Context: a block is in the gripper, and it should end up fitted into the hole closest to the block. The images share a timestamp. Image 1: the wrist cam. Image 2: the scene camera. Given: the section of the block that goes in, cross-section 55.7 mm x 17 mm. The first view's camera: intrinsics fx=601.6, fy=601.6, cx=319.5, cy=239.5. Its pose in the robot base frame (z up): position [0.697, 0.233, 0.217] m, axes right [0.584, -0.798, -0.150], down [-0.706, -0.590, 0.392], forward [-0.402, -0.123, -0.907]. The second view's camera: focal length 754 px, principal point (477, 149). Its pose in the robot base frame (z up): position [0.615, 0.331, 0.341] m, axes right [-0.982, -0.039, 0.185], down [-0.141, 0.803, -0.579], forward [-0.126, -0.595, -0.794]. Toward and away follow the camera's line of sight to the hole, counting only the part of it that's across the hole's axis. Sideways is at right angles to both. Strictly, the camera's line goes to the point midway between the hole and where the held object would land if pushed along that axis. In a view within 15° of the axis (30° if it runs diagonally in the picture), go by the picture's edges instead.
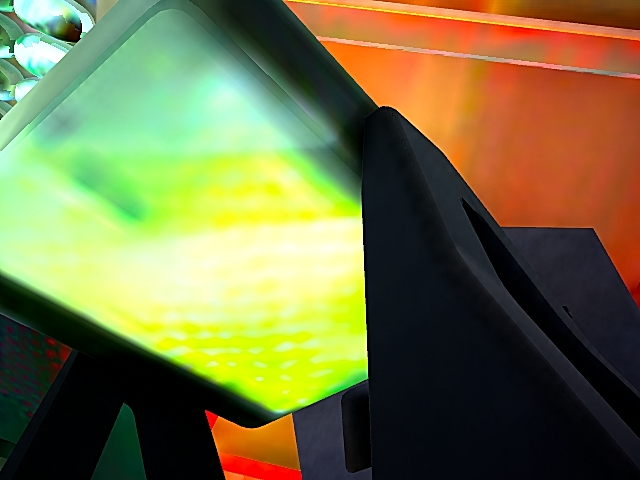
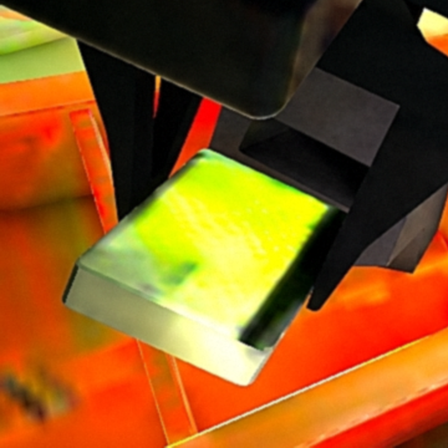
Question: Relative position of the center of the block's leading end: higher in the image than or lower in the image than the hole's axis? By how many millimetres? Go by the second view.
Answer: lower, 3.8 mm

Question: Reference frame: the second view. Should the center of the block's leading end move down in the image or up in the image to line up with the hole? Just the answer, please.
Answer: up

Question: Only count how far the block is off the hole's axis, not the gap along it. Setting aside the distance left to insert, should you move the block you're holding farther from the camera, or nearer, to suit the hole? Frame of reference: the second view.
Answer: Farther

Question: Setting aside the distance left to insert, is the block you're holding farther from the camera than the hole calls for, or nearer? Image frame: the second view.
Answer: Nearer

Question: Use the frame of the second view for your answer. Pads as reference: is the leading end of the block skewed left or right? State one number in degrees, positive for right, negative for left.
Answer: 2

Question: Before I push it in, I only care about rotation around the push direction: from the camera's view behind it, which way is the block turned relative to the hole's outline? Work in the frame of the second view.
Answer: Clockwise

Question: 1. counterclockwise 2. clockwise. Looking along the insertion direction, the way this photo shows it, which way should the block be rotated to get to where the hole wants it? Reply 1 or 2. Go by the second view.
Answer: 1

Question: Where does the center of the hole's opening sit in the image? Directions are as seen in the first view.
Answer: (453, 391)

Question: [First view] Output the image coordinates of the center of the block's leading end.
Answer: (367, 338)

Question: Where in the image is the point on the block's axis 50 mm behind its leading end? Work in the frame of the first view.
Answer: (137, 170)

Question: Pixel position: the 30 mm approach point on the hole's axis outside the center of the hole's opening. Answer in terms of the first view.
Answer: (398, 347)

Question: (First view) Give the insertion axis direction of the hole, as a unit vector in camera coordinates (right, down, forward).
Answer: [0.49, 0.45, 0.75]

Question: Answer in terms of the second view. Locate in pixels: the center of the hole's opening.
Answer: (311, 163)

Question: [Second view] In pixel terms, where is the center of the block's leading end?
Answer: (270, 198)

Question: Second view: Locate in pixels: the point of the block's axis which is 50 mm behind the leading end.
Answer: (189, 292)

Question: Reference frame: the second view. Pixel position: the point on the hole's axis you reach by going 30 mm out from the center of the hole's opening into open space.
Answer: (269, 185)

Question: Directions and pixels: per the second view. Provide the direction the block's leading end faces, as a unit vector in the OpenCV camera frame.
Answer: [0.18, -0.44, 0.88]

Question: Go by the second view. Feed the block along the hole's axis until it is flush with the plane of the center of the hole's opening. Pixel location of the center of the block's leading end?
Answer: (318, 171)

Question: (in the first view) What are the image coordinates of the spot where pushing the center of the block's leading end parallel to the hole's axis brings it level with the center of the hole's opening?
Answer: (436, 390)

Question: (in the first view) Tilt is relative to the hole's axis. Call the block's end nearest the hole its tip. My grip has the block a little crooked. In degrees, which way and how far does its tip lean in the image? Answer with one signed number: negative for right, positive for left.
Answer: -10°

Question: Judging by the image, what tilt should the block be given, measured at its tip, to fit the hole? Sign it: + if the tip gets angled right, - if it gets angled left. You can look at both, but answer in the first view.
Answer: -10°
